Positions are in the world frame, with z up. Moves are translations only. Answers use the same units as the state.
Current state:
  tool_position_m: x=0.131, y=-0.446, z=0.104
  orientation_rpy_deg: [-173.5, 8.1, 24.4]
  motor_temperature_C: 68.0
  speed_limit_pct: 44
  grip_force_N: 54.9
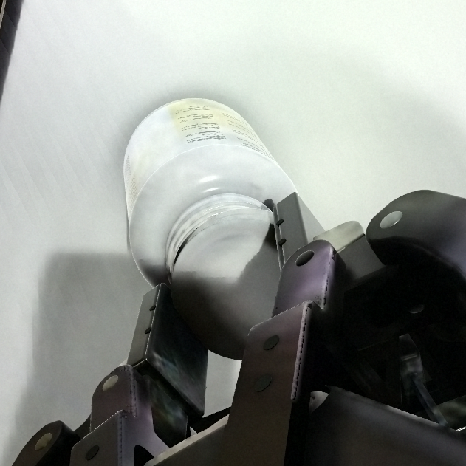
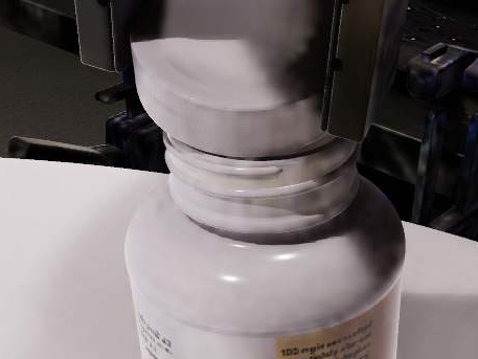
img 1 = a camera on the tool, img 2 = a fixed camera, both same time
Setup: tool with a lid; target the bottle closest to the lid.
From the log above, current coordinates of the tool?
x=0.131, y=-0.446, z=0.104
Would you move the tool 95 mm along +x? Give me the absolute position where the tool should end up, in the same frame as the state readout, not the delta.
x=0.226, y=-0.446, z=0.104
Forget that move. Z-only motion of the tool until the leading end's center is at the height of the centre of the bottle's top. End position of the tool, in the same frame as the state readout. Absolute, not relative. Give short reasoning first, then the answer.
Now at x=0.131, y=-0.446, z=0.104
Move by x=0.000, y=0.000, z=-0.007
x: 0.131 + 0.000 = 0.131
y: -0.446 + 0.000 = -0.446
z: 0.104 - 0.007 = 0.097
Final answer: x=0.131, y=-0.446, z=0.097
